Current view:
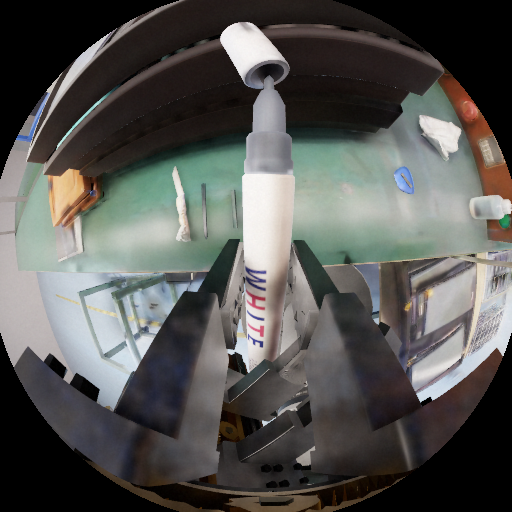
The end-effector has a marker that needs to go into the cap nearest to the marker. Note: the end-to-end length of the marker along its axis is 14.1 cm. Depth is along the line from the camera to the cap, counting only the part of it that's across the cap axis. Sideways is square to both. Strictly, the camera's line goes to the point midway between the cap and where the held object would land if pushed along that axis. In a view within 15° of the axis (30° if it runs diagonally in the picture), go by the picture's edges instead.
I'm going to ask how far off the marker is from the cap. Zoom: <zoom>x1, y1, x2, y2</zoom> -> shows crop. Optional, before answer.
<zoom>220, 50, 360, 190</zoom>
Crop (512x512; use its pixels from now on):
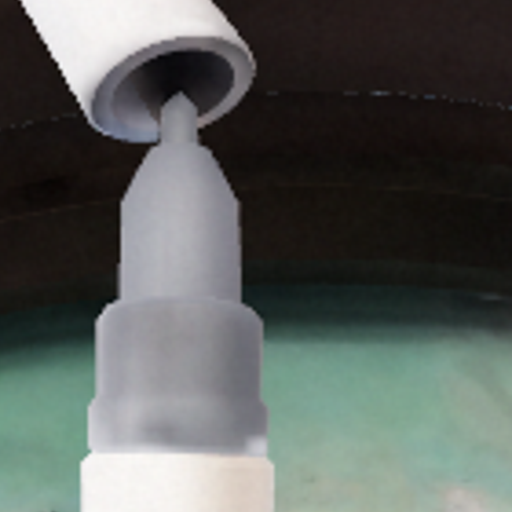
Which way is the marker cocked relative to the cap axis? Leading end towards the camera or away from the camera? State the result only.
towards
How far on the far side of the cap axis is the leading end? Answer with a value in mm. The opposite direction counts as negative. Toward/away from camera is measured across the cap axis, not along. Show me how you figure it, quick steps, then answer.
Leading end at (179, 94), cap at (173, 91)
Gap along the axis ≈ 0.3 mm
Pushed straight in, it lands at (177, 92)
Its miss has a component of 2.1 px away from the camera
Scale that way ≈ 6.63 px/mm
Offset = 2.1 / 6.63 = 0.3 mm
=> 0.3
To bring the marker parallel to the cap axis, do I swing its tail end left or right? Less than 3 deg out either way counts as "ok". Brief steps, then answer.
Leading end at (179, 94)
30 mm back along its center line: (179, 406)
If it were straight, that would be at (326, 376)
The difference has a component of 151.6 px left
At about 12.4 px/mm, that's 151.6 / 12.4 = 12.2 mm
Its tail end leans asin(12.2 / 30) = 24° that way, so its leading end points right
=> right
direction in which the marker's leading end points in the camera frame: [0.00, -0.89, -0.45]
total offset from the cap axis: 0.5 mm
